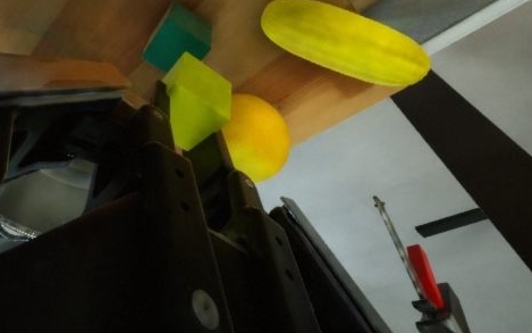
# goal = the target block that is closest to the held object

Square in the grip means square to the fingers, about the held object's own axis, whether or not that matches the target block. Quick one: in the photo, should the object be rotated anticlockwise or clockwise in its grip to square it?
It should be rotated clockwise in its grip.

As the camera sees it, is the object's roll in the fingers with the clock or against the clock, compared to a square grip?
against the clock

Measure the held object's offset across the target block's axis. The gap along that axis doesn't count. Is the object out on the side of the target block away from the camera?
Yes

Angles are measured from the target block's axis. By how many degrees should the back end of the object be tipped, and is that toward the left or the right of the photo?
3°, toward the right.

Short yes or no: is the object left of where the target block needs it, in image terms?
No

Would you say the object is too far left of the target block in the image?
No
